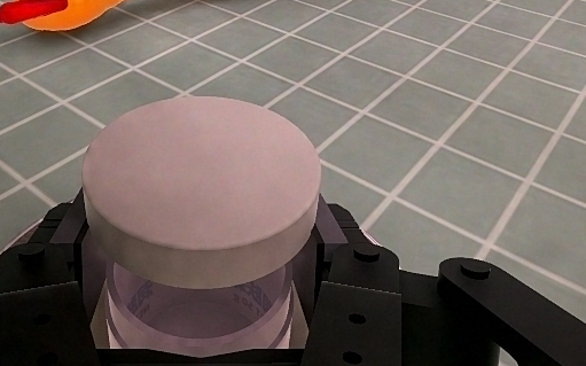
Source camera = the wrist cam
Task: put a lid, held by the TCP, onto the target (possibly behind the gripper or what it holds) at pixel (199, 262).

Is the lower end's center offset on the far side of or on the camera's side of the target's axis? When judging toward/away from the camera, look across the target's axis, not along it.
far side
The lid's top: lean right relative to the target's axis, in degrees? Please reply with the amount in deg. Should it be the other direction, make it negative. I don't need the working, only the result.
0
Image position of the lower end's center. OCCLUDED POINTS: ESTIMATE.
x=201, y=197
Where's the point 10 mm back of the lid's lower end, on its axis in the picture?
x=202, y=163
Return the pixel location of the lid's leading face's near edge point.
x=200, y=289
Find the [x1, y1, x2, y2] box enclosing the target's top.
[106, 198, 293, 344]
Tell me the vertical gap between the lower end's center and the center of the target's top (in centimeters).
1.81 cm
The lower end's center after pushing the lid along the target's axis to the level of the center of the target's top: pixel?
x=200, y=252
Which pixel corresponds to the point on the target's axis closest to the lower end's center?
x=200, y=206
